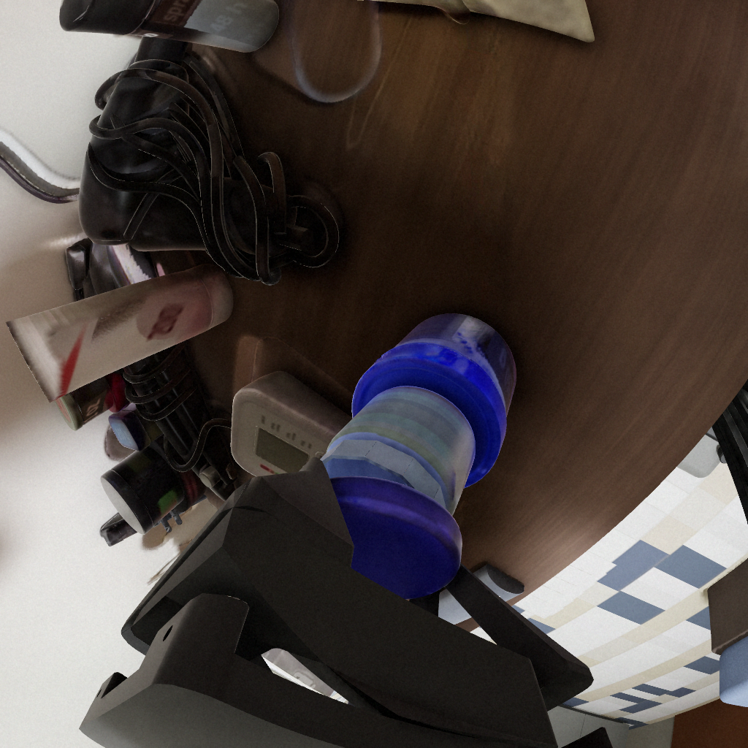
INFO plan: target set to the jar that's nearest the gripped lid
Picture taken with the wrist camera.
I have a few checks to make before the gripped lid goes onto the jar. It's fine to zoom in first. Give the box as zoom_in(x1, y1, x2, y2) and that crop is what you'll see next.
zoom_in(260, 380, 560, 680)
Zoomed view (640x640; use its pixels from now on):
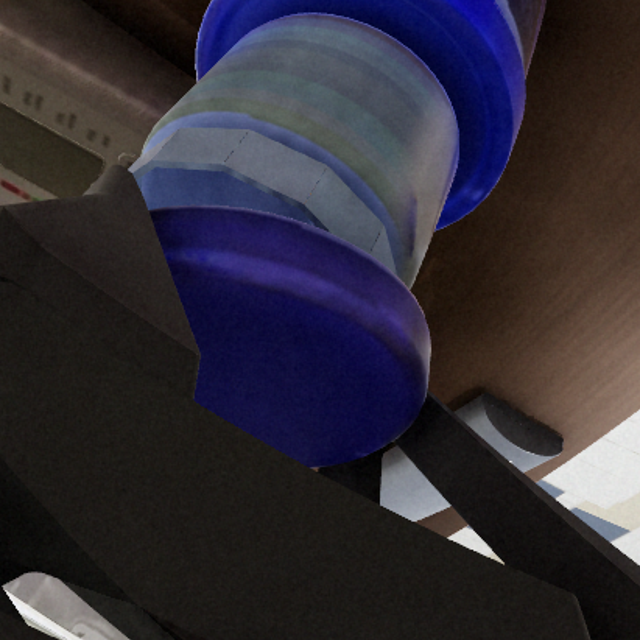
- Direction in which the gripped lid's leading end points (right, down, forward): [0.20, -0.48, 0.85]
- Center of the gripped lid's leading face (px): (249, 323)
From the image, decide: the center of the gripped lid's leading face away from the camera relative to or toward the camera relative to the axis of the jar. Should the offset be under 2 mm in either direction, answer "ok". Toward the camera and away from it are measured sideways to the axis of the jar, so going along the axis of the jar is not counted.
Toward
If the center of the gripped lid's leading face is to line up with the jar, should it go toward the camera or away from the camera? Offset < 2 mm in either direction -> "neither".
Away
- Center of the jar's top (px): (233, 281)
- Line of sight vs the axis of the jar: 55°
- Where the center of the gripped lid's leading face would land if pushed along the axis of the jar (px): (271, 288)
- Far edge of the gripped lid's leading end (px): (199, 399)
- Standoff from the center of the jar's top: 8.4 mm
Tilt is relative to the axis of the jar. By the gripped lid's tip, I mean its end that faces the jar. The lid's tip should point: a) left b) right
b
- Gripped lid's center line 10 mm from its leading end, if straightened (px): (221, 367)
